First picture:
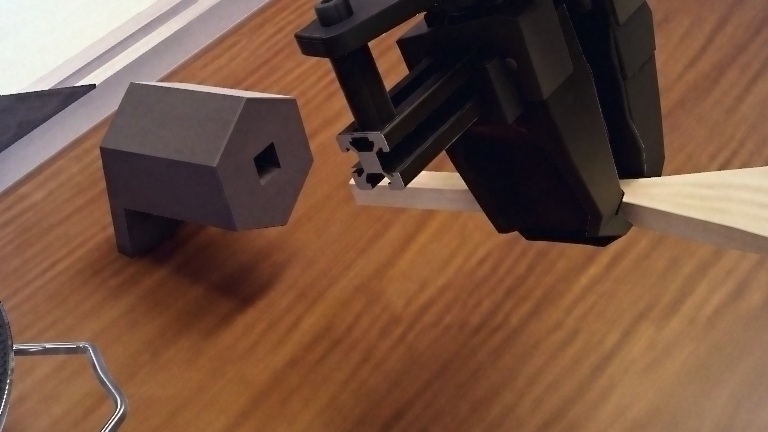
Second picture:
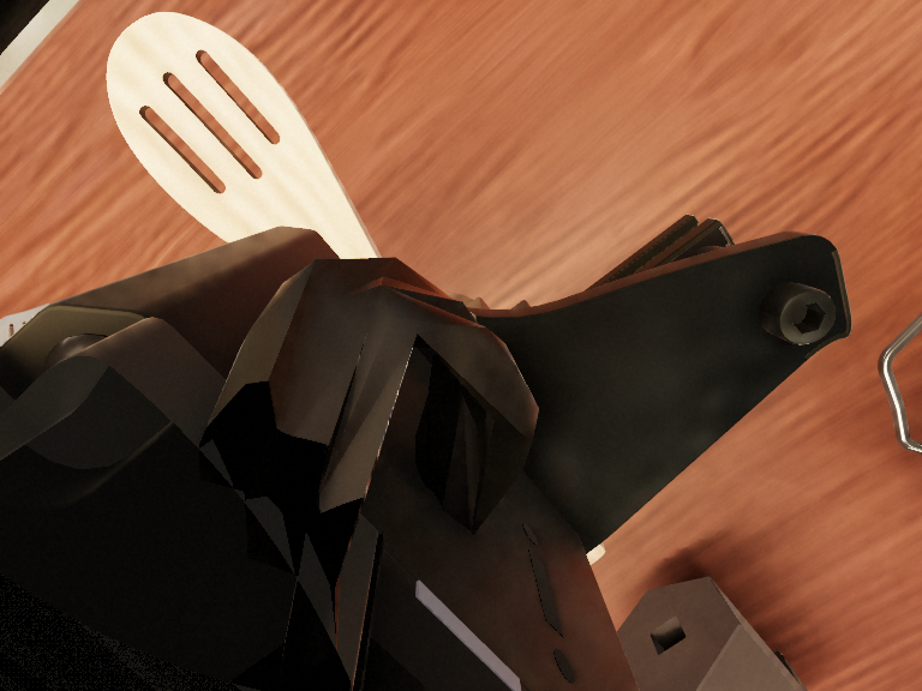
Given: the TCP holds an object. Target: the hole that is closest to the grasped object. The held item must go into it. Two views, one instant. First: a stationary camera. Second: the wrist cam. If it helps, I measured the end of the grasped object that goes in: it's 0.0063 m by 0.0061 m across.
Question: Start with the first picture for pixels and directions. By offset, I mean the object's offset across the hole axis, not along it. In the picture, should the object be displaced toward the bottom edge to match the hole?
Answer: No
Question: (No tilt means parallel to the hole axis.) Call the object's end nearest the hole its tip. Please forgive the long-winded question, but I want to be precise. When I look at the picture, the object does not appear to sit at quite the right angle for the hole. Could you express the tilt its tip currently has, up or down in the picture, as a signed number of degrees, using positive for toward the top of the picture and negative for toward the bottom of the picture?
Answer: -5.9°
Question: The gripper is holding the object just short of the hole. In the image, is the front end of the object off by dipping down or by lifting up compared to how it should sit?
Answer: down
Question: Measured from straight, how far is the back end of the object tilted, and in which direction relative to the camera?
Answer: 5.0°, toward the camera
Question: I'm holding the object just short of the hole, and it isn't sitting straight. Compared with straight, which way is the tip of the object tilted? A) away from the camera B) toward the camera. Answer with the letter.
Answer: A
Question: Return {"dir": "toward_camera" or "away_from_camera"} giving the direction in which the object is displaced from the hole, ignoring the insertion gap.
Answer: {"dir": "away_from_camera"}
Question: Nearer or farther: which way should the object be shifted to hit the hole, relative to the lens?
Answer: Nearer
